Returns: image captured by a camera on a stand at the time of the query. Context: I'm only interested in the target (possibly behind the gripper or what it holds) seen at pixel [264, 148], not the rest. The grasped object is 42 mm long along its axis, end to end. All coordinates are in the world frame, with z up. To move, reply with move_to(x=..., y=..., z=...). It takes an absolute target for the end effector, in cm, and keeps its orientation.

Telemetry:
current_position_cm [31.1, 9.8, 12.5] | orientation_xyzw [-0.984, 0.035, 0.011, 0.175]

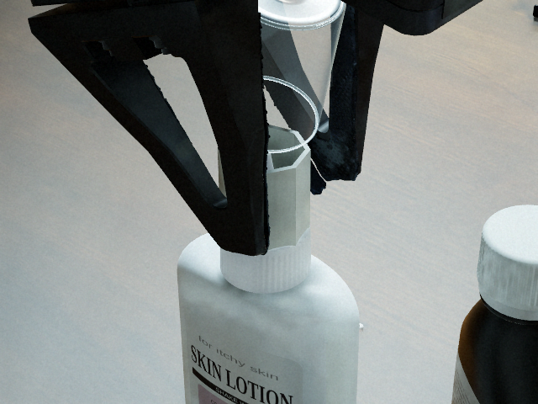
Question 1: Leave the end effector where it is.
move_to(x=31.1, y=9.8, z=12.5)
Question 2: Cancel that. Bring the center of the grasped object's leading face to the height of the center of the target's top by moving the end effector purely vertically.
move_to(x=31.1, y=9.8, z=11.3)
